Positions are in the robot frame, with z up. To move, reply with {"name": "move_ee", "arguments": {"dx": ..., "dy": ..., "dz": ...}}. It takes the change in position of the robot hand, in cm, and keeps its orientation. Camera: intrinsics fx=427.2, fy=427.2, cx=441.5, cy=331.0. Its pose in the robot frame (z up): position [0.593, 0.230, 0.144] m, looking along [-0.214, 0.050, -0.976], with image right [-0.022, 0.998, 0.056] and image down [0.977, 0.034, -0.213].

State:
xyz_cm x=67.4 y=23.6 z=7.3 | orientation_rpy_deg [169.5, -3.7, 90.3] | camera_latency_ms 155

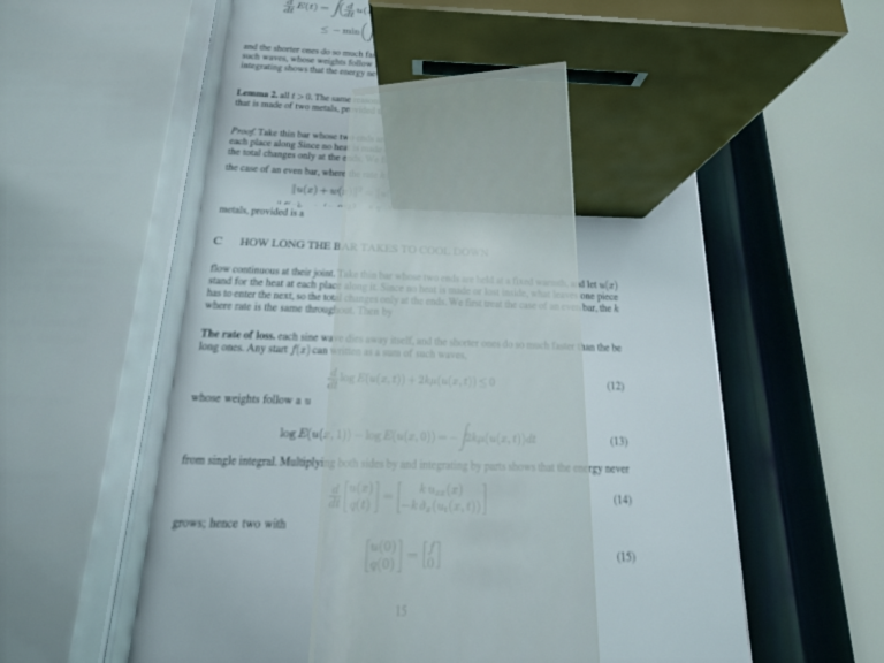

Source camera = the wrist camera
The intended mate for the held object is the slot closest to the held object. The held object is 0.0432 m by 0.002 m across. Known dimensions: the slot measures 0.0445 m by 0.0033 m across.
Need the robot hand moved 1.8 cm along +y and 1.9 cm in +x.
{"name": "move_ee", "arguments": {"dx": 1.9, "dy": 1.8, "dz": 0.0}}

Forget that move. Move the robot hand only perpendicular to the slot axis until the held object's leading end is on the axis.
{"name": "move_ee", "arguments": {"dx": 0.0, "dy": 1.6, "dz": -0.1}}

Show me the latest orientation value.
[169.5, -3.7, 90.3]
